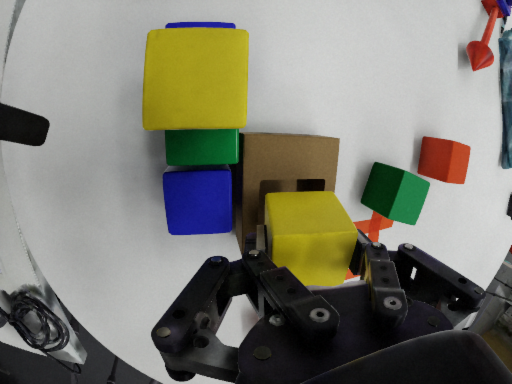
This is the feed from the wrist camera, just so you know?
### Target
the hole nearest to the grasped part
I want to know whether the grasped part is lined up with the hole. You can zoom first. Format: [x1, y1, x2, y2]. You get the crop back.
[200, 160, 360, 320]
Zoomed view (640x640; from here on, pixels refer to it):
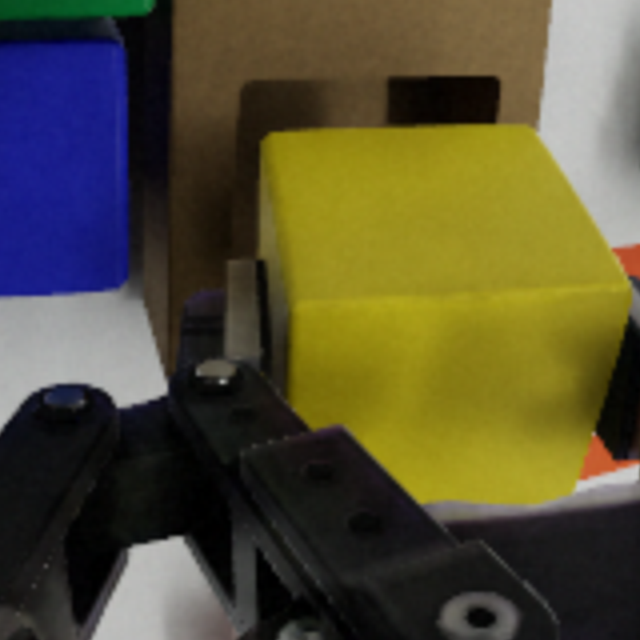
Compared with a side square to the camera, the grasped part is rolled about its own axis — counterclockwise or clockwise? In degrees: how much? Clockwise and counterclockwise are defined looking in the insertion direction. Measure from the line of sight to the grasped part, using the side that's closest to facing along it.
clockwise, 17°
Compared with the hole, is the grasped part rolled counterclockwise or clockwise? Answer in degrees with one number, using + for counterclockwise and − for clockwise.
4
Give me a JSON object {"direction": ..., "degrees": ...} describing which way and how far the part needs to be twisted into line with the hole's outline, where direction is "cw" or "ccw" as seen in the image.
{"direction": "cw", "degrees": 4}
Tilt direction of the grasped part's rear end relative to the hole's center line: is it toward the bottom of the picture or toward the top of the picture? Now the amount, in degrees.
down, 12°
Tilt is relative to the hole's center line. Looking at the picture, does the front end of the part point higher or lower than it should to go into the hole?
higher
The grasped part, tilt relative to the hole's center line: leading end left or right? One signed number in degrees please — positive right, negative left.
11
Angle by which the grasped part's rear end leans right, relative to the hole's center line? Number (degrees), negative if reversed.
-11
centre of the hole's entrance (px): (366, 208)
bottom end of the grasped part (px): (390, 239)
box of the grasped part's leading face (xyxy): [257, 120, 535, 342]
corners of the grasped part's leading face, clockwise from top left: (258, 125), (535, 120), (498, 332), (257, 342)
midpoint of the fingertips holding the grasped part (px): (406, 294)
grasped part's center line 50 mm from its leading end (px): (440, 430)
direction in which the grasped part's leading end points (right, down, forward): [-0.01, -0.47, 0.88]
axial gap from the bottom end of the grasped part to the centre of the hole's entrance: 14.4 mm
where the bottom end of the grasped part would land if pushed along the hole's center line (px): (365, 211)
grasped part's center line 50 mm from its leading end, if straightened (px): (510, 369)
